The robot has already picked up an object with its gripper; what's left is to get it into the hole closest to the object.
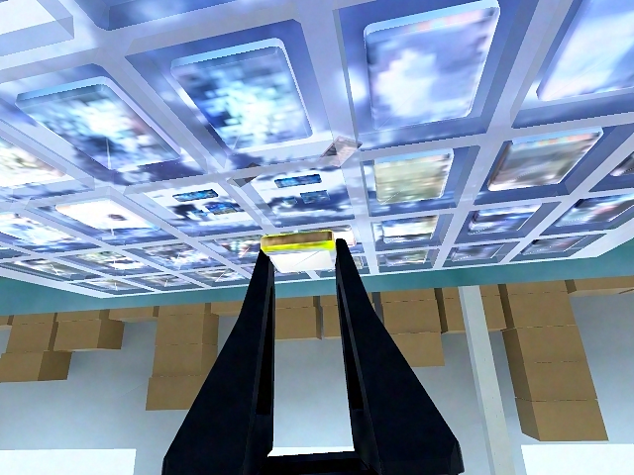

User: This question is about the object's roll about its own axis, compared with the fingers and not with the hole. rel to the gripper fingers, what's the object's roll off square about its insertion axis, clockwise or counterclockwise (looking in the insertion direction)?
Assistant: counterclockwise
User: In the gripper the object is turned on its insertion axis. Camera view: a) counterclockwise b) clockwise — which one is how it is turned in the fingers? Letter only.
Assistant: a
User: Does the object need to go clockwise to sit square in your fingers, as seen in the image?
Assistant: Yes
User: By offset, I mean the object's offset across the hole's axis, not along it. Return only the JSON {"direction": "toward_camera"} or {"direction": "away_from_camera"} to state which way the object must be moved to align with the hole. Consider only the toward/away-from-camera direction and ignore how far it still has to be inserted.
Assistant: {"direction": "toward_camera"}
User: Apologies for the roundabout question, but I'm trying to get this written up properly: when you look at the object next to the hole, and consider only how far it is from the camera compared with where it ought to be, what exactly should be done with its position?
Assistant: Move it closer to the camera
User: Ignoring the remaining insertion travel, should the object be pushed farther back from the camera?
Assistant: No.
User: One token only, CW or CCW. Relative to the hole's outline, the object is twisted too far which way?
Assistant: CW
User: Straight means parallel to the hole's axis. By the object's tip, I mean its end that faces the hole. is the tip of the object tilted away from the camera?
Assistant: yes
